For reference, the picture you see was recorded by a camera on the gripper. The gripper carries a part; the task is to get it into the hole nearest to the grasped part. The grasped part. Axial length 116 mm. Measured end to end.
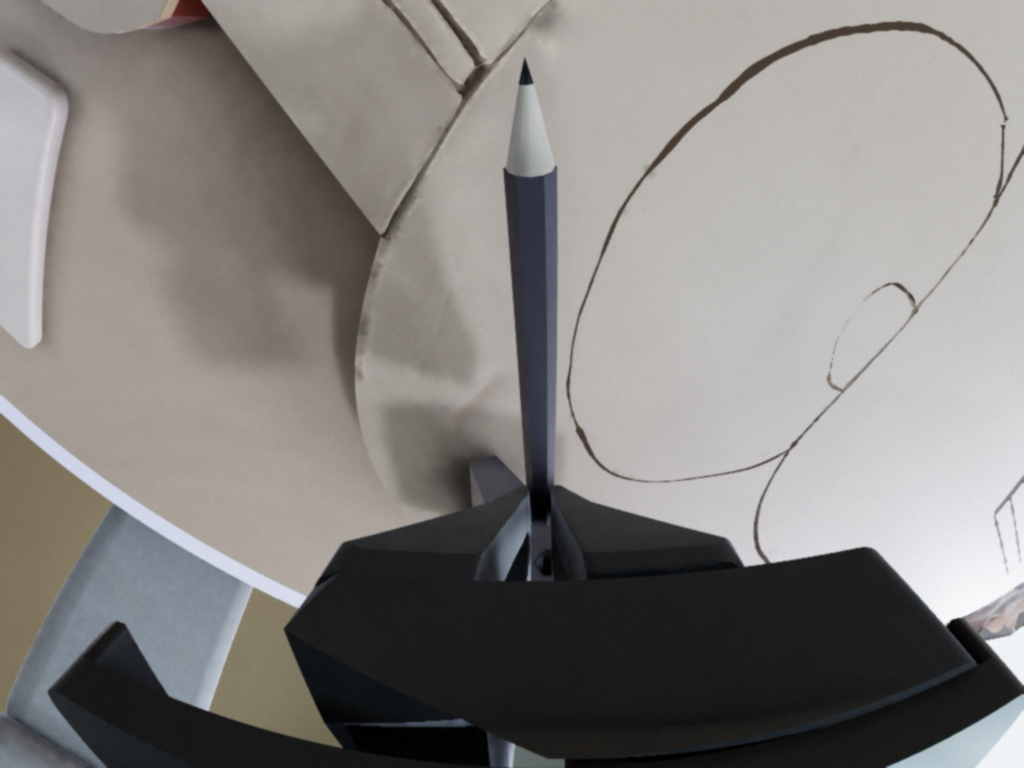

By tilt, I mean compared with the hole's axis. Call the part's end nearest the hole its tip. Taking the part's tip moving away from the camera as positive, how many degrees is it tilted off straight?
13°
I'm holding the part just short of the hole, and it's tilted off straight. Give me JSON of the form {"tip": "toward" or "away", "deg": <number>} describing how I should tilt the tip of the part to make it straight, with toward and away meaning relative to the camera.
{"tip": "toward", "deg": 13}
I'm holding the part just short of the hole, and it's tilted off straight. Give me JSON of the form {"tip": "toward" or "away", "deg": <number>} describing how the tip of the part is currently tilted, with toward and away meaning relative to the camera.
{"tip": "away", "deg": 13}
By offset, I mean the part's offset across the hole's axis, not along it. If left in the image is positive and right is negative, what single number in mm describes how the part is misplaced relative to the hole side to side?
+5.3 mm
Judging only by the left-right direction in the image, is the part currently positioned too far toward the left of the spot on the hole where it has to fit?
Yes
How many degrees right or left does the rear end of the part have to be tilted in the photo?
2° right.
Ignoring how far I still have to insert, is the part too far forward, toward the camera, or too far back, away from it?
It's too far back.
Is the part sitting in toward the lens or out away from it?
out
